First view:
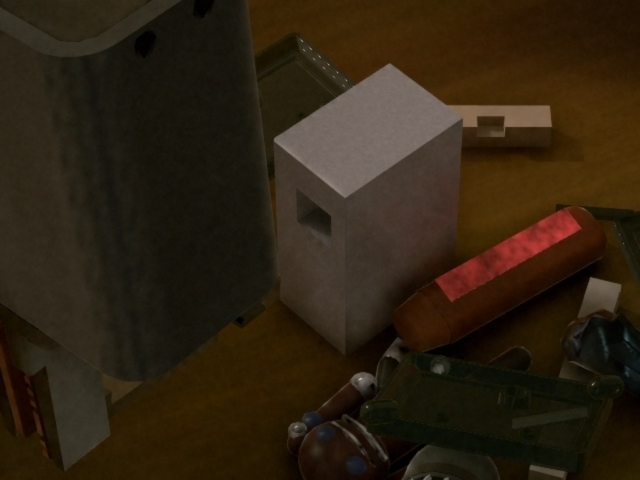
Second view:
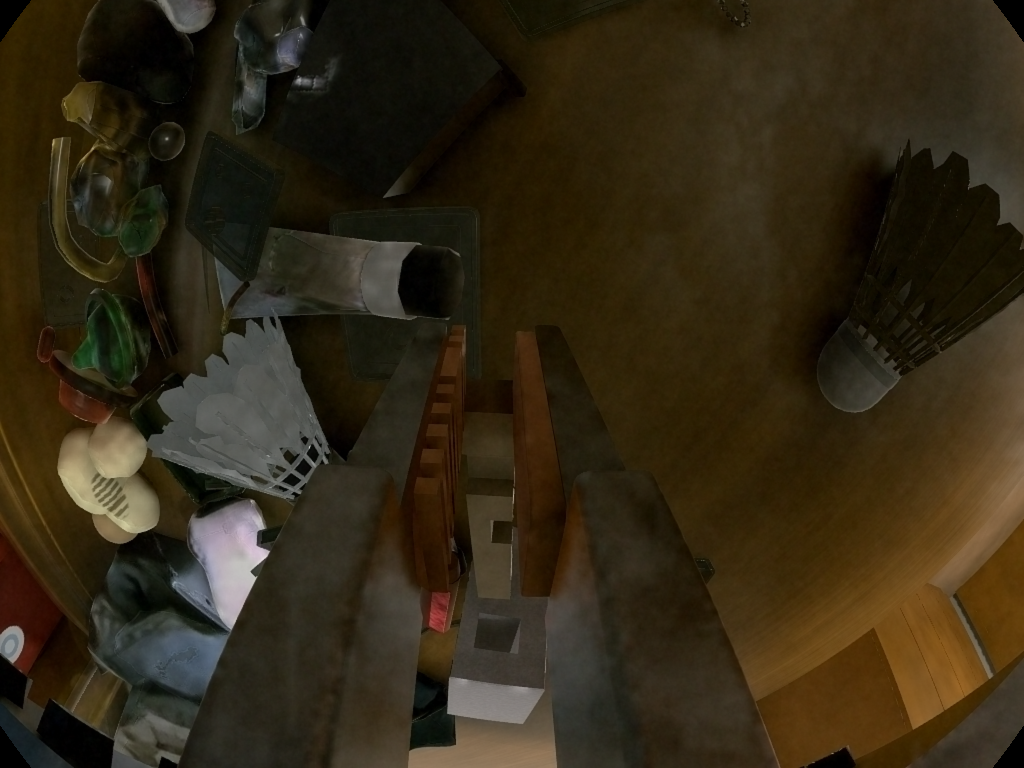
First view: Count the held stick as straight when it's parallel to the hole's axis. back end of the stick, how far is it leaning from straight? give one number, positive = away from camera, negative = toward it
-10.8°
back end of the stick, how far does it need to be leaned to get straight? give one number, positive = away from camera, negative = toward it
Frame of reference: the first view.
+10.8°
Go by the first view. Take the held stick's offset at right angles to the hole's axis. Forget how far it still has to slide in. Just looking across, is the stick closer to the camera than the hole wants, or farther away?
farther away
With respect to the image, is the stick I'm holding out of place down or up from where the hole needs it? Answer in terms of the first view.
down
